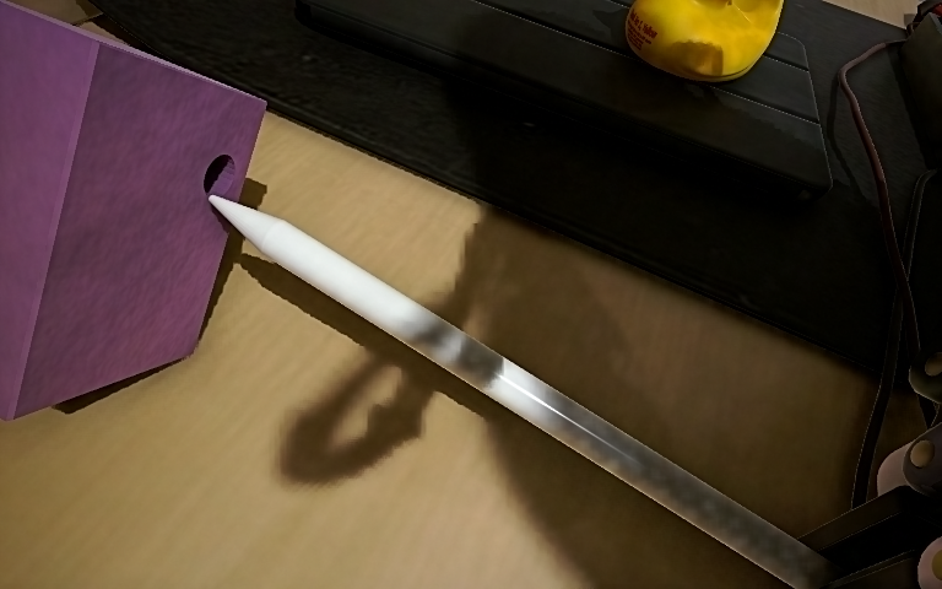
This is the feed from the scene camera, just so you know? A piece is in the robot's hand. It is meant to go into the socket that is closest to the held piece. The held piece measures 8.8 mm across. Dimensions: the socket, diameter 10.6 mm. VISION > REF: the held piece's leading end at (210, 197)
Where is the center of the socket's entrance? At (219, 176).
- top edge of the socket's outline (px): (229, 155)
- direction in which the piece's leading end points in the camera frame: [-0.85, -0.53, 0.03]
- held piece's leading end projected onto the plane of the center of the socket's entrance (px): (201, 193)
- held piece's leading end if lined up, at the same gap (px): (228, 180)
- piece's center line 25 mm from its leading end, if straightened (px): (309, 239)
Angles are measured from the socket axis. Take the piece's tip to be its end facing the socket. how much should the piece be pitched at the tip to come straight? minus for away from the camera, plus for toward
-5°
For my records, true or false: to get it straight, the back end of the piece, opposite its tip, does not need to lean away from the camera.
True
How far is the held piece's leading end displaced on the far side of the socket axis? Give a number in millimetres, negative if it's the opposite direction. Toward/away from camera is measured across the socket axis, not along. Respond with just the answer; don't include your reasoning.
-4.0
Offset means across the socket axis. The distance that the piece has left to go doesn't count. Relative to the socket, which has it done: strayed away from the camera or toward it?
toward
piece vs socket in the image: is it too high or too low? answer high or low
low
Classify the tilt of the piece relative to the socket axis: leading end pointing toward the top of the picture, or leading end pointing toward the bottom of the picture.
up
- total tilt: 10 deg
